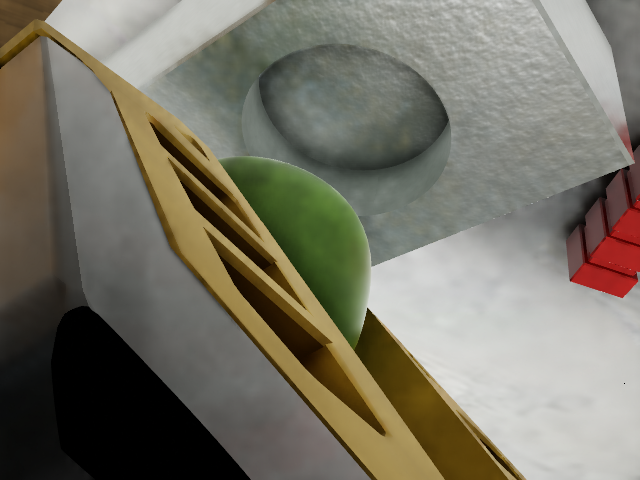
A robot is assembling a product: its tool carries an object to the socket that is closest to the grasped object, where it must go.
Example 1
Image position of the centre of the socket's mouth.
(344, 138)
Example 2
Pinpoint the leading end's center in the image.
(269, 221)
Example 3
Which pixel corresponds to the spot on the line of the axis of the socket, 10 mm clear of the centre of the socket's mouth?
(334, 181)
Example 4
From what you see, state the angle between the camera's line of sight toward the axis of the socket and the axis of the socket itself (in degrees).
38°
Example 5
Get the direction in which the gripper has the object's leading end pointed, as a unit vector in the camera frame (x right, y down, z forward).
[0.20, -0.77, 0.61]
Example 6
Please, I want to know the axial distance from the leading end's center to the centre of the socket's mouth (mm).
21.7 mm
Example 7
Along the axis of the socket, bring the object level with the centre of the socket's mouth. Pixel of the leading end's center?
(300, 121)
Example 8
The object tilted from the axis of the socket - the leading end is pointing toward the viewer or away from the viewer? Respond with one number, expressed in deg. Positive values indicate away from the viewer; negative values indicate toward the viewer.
-7
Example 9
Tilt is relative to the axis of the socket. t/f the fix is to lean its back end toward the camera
true
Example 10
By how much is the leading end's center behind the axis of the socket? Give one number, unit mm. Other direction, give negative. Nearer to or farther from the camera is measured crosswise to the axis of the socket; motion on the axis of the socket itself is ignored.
-0.8
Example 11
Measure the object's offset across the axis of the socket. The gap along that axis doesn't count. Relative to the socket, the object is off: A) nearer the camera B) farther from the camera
A
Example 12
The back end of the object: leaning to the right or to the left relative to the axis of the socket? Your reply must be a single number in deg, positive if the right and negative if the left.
-1
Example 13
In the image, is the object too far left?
Yes
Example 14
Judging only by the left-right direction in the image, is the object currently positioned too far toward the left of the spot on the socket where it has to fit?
Yes
